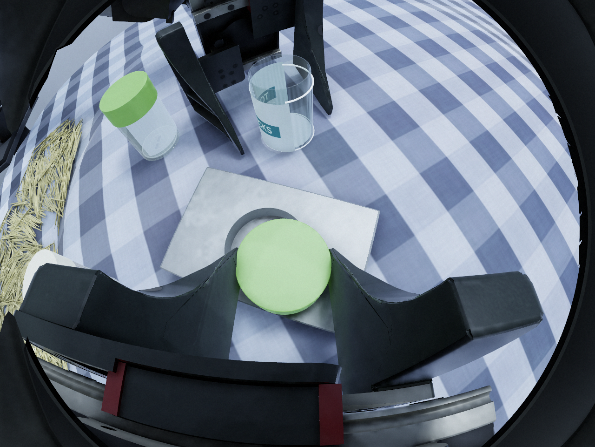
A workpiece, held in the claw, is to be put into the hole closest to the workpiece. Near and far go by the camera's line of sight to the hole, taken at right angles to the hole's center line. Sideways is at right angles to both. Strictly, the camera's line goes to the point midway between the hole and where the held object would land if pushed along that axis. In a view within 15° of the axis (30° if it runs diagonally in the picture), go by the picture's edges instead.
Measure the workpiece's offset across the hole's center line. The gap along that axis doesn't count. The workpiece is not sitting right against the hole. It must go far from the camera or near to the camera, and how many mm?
Far from the camera, by 21.9 mm.

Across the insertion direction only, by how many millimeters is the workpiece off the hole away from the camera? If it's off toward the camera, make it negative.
-21.9 mm

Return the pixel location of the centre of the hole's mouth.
[264, 246]

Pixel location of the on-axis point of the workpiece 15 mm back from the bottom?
[283, 266]

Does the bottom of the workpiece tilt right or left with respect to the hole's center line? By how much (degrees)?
Left, 5°

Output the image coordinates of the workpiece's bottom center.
[284, 272]

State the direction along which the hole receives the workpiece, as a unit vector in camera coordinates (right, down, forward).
[0.07, 0.37, 0.93]

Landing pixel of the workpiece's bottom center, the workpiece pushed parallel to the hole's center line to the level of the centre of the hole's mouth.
[285, 274]

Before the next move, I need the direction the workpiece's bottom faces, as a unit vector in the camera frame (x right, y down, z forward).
[-0.02, 0.39, 0.92]

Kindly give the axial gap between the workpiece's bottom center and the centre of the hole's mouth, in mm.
5.6 mm
